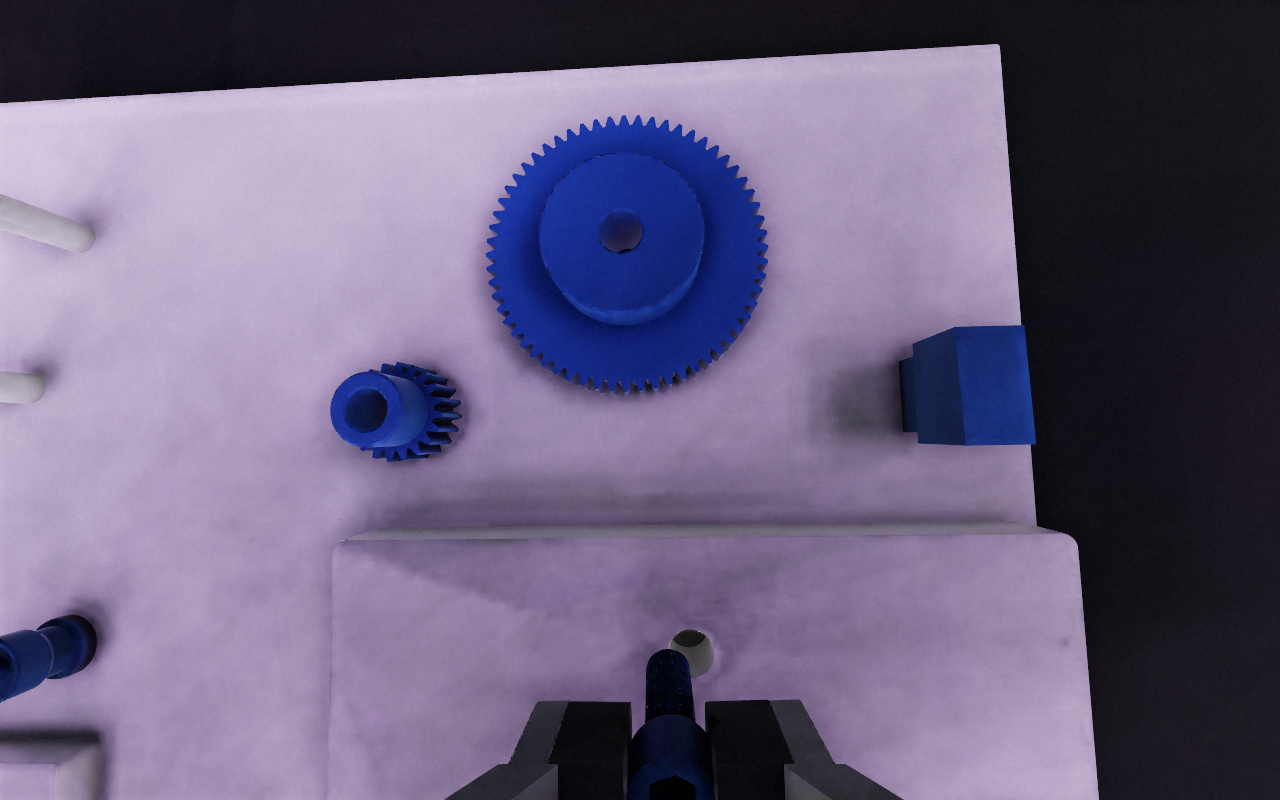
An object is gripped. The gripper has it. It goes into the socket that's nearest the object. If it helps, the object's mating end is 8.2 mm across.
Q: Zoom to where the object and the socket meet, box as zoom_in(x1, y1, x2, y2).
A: zoom_in(520, 520, 800, 800)
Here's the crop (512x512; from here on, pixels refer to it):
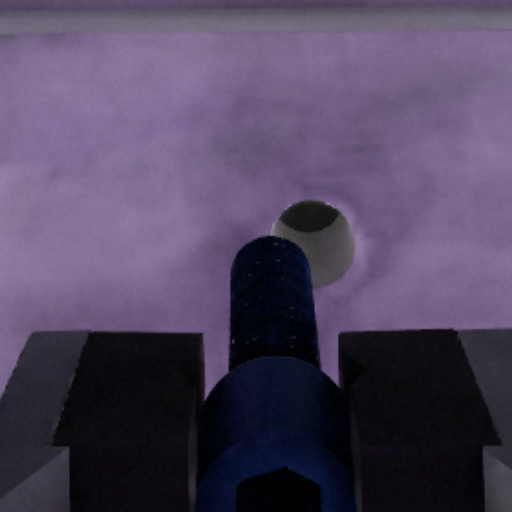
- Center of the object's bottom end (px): (270, 269)
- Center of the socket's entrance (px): (312, 244)
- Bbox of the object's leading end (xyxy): [230, 231, 310, 306]
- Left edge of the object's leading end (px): (230, 270)
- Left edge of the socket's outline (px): (270, 245)
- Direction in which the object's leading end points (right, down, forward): [0.04, -0.11, 0.99]
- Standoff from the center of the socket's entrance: 5 mm
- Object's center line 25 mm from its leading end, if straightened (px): (271, 425)
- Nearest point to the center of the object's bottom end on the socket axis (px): (315, 265)
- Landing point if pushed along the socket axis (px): (270, 247)
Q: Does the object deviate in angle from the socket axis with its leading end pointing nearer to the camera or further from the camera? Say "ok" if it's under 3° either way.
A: Nearer
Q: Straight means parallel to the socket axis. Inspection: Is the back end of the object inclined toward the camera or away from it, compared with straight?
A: The back end is inclined 10° away from the camera.
